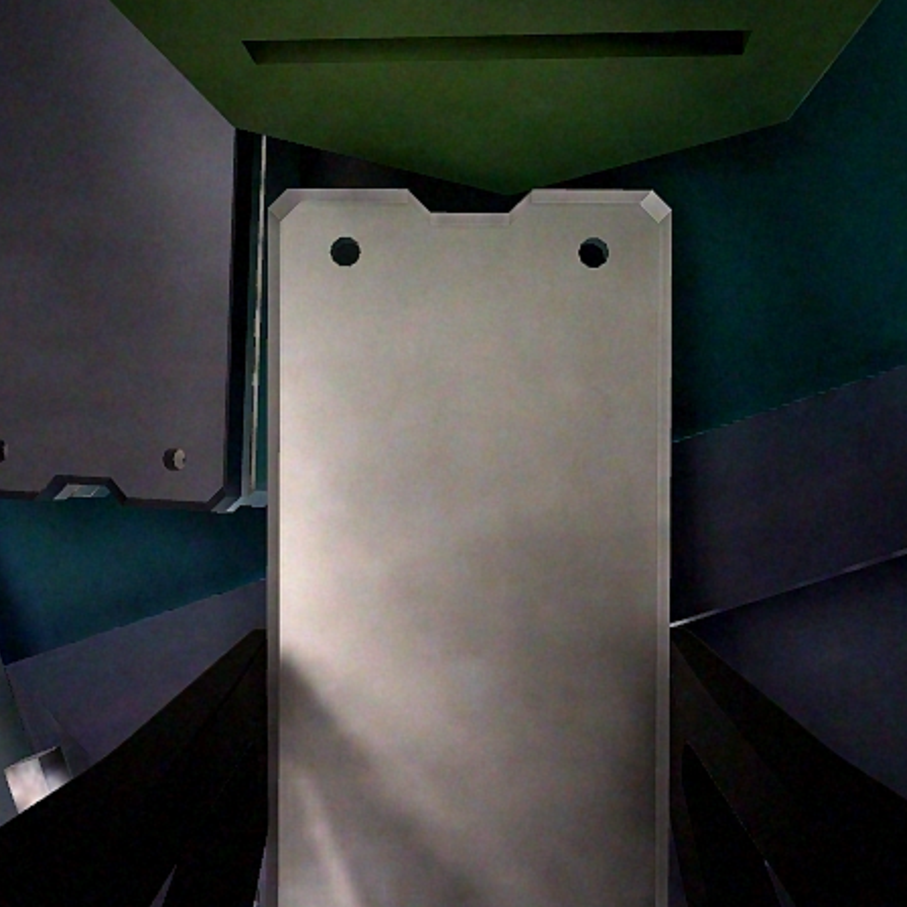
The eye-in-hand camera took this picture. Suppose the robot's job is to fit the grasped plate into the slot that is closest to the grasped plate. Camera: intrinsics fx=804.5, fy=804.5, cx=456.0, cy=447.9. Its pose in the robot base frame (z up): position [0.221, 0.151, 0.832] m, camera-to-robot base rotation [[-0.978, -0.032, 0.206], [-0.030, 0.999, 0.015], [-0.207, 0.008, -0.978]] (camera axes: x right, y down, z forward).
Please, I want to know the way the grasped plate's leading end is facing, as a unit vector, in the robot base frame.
[0.03, -1.00, 0.00]
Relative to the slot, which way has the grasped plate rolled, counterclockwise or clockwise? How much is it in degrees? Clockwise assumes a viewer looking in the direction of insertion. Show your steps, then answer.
Across its leading end, its midline runs from (279, 191) to (659, 193)
Matched to the slot, that would run from (284, 197) to (664, 186)
So it's rolled about 6° clockwise
Answer: 6 deg clockwise
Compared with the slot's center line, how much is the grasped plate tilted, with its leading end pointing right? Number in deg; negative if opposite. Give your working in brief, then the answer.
Leading end at (469, 192)
50 mm back along its center line: (468, 576)
If it were straight, that would be at (458, 575)
The difference has a component of 10.1 px right
At about 7.66 px/mm, that's 10.1 / 7.66 = 1.3 mm
Its rear end leans asin(1.3 / 50) = 1° that way, so its leading end points left
Answer: -1
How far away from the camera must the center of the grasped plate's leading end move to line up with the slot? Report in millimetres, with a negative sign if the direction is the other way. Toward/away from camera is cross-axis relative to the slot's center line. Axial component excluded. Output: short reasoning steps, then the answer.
Leading end at (469, 192), slot at (490, 48)
Gap along the axis ≈ 9.3 mm
Pushed straight in, it lands at (471, 120)
Its miss has a component of 72.2 px away from the camera
Scale that way ≈ 3.69 px/mm
Offset = 72.2 / 3.69 = 19.6 mm
Answer: -19.6
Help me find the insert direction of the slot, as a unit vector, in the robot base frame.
[0.00, -1.00, 0.00]
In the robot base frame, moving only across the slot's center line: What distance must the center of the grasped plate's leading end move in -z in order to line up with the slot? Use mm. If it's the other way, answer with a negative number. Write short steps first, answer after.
Move right ≈ 1.9 mm, along [-0.98, 0.00, -0.19]
Move away from the camera ≈ -19.6 mm, along [0.19, 0.00, -0.98]
z: 1.9 × -0.19 + -19.6 × -0.98 = 18.8 mm
Answer: -18.8
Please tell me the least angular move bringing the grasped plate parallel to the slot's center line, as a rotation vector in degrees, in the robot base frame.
[0, 0, -2]
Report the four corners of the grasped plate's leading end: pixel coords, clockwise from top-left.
(273, 186), (662, 187), (653, 198), (280, 196)
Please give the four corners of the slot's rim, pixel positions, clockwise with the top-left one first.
(238, 40), (755, 29), (742, 55), (255, 64)
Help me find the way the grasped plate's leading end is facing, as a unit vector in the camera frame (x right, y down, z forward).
[0.00, -1.00, -0.01]
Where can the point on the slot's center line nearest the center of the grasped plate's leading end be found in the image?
(487, 136)
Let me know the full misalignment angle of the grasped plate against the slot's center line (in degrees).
2
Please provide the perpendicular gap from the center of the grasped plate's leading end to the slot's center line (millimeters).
19.7
